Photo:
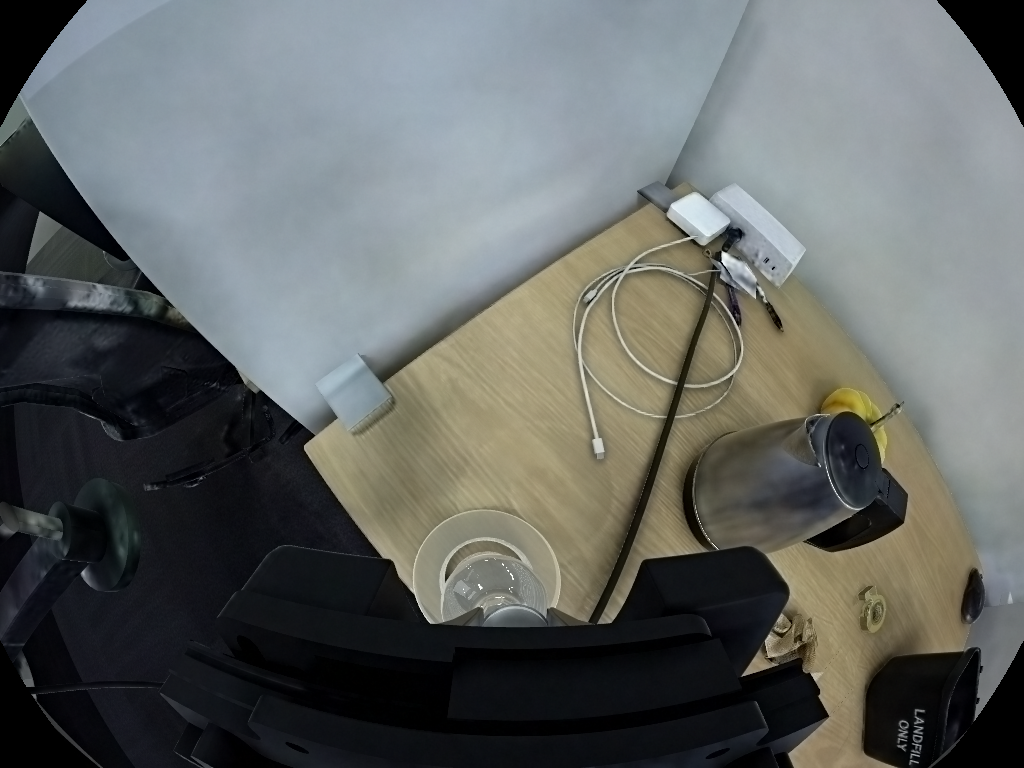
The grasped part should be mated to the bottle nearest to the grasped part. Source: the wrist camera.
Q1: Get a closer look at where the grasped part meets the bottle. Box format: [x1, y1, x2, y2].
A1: [450, 580, 580, 710]
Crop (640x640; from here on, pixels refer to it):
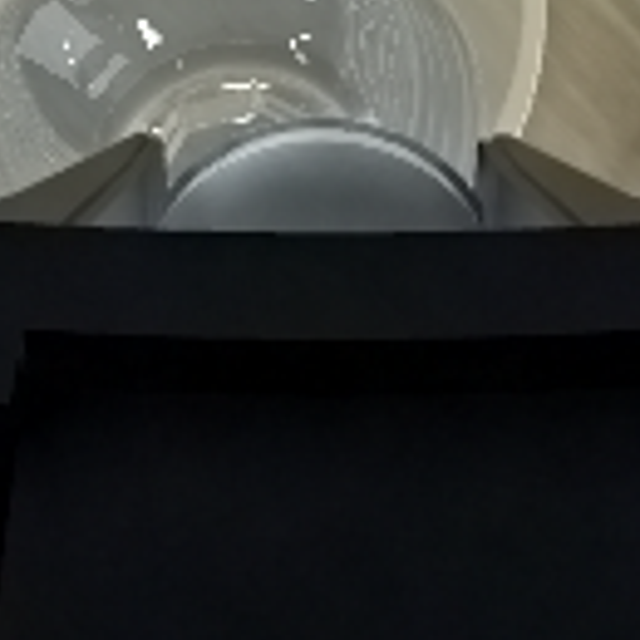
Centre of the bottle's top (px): (250, 206)
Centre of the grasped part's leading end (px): (320, 289)
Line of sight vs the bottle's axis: 12 deg
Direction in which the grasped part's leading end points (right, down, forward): [0.01, 0.48, 0.88]
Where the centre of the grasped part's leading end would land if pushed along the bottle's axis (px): (282, 208)
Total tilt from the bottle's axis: 8 deg
